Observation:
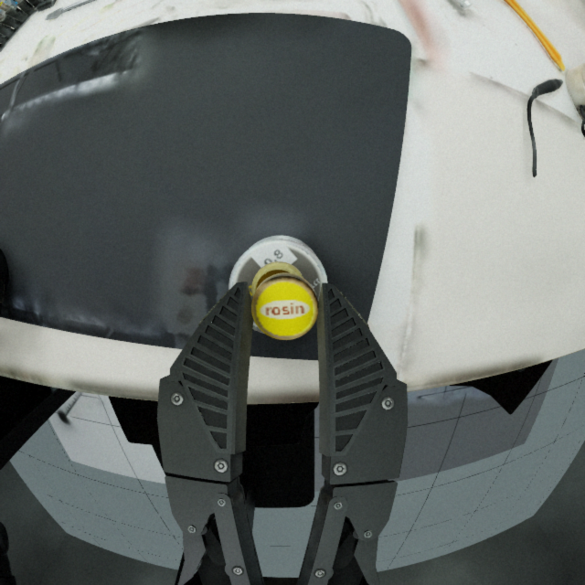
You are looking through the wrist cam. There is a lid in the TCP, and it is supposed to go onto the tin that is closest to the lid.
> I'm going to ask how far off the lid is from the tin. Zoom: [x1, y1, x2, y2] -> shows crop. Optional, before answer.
[220, 250, 340, 370]
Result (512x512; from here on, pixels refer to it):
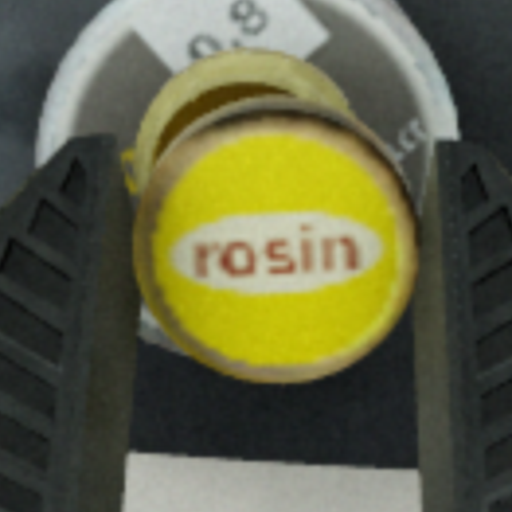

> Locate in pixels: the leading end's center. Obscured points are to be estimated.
(277, 231)

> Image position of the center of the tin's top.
(247, 179)

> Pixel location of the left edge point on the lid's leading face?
(140, 231)

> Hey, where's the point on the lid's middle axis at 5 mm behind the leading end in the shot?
(276, 245)

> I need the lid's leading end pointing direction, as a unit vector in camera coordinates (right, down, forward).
[0.00, -0.26, 0.96]

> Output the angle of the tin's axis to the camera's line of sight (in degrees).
15 degrees

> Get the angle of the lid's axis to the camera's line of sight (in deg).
18 degrees

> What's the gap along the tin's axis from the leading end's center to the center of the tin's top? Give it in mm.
Can't tell exactly when looking along the axis: probably 16 to 32 mm. A side view would help.

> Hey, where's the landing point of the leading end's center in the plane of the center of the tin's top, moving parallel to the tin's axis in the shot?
(279, 184)

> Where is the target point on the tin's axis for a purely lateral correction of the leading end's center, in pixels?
(240, 225)

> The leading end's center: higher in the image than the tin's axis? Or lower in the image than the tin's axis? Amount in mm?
Lower, 1 mm
